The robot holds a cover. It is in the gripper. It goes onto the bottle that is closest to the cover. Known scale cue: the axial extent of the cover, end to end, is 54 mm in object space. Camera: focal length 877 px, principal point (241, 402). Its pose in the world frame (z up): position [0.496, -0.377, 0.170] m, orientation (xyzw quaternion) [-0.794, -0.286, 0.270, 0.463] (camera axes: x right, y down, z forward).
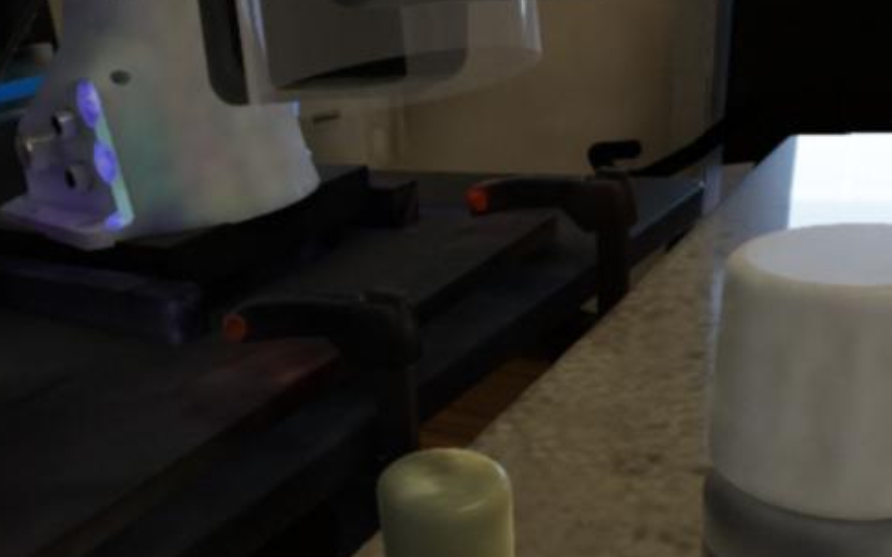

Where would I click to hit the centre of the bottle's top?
(441, 476)
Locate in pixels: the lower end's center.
(391, 87)
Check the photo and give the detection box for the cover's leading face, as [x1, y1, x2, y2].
[250, 47, 542, 117]
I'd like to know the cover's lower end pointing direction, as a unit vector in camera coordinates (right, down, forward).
[0.13, 0.98, 0.16]
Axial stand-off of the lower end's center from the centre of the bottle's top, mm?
34 mm
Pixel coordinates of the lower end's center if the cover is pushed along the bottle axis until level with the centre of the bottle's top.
(425, 482)
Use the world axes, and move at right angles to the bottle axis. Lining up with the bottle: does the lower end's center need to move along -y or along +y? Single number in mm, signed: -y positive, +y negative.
-2
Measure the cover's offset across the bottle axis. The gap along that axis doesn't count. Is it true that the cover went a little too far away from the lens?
No
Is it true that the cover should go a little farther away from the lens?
Yes
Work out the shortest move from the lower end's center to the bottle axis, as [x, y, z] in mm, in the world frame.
[0.6, 1.6, 0.0]
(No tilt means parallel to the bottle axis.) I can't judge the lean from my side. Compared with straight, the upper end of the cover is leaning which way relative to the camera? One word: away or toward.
away
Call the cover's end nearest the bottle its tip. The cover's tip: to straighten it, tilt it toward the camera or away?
Away, by 16°.
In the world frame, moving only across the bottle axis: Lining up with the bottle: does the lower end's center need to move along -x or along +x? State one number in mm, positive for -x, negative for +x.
-1
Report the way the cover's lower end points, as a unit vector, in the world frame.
[0.18, -0.21, -0.96]
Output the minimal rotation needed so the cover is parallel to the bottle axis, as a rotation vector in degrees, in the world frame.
[12, 11, 0]
